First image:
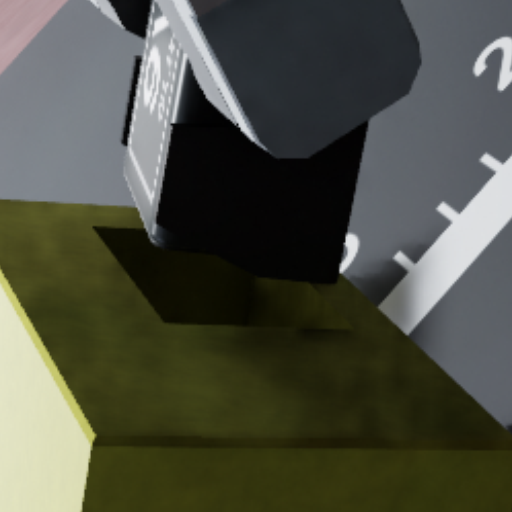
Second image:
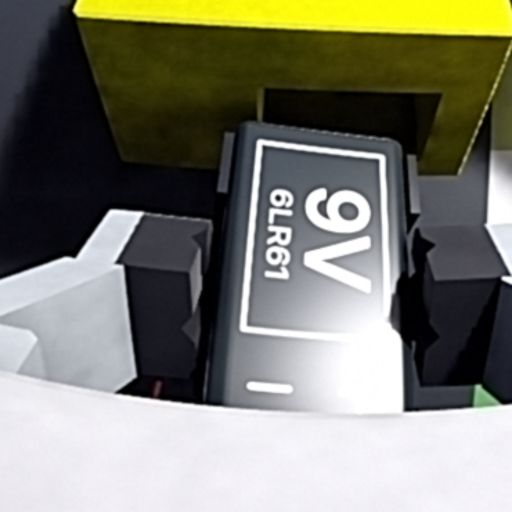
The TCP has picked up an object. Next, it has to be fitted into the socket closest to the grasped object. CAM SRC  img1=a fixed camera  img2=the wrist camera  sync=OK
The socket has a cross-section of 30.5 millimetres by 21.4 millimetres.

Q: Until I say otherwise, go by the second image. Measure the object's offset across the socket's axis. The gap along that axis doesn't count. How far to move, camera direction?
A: 3.0 mm away from the camera.
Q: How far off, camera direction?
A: 3.0 mm too close to the camera.
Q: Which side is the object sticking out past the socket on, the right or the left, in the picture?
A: left
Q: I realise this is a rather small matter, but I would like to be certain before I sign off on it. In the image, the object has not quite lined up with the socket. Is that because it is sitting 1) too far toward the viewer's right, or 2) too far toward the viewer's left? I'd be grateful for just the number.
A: 2
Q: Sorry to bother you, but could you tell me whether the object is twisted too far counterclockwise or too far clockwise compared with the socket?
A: Clockwise
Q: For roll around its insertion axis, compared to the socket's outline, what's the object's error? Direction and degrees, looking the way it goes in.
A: Clockwise 8°
